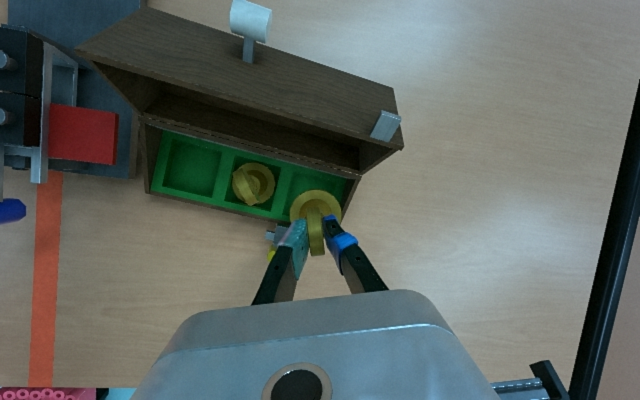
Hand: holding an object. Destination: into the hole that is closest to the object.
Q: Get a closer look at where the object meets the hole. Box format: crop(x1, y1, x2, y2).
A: crop(240, 100, 380, 240)
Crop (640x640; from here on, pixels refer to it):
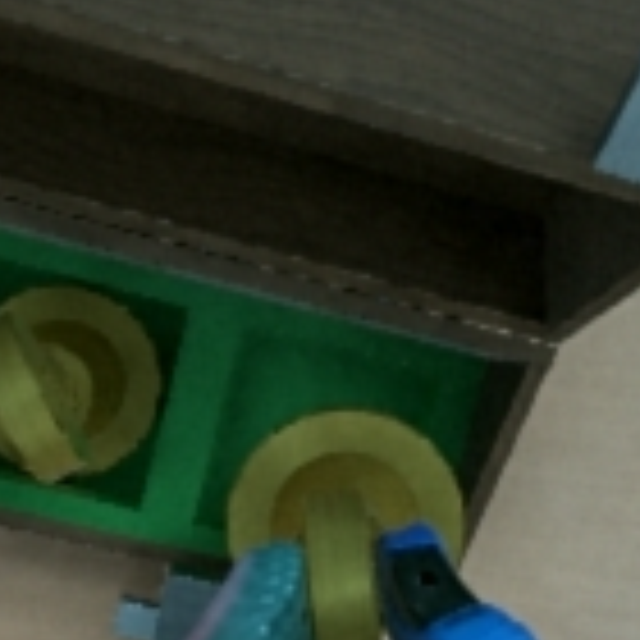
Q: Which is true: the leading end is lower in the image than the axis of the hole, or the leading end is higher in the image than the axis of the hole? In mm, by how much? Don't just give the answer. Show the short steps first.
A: Leading end at [345, 521], hole at [318, 447]
Gap along the axis ≈ 45.2 mm
Pushed straight in, it lands at [319, 487]
Its miss has a component of 39.2 px down in the image
Scale that way ≈ 4.76 px/mm
Offset = 39.2 / 4.76 = 8.2 mm
=> 8.2 mm lower
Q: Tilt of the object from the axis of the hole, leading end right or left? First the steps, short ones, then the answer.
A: Leading end at [345, 521]
50 mm back along its center line: [345, 584]
If it were straight, that would be at [391, 579]
The difference has a component of 45.4 px left
At about 7.43 px/mm, that's 45.4 / 7.43 = 6.1 mm
Its tail end leans asin(6.1 / 50) = 7° that way, so its leading end points right
=> Right
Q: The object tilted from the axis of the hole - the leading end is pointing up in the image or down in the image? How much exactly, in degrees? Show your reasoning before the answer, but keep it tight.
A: Leading end at [345, 521]
50 mm back along its center line: [345, 584]
If it were straight, that would be at [391, 579]
The difference has a component of 3.9 px down in the image
At about 7.37 px/mm, that's 3.9 / 7.37 = 0.5 mm
Its tail end leans asin(0.5 / 50) = 1° that way, so its leading end points up in the image
=> 1 deg up
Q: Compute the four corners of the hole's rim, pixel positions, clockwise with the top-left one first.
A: [242, 319], [443, 372], [391, 571], [191, 524]
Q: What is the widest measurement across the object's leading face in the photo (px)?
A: 231
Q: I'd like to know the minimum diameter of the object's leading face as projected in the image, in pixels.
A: 226
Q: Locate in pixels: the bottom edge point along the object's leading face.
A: [345, 633]
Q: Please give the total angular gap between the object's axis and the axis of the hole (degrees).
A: 7
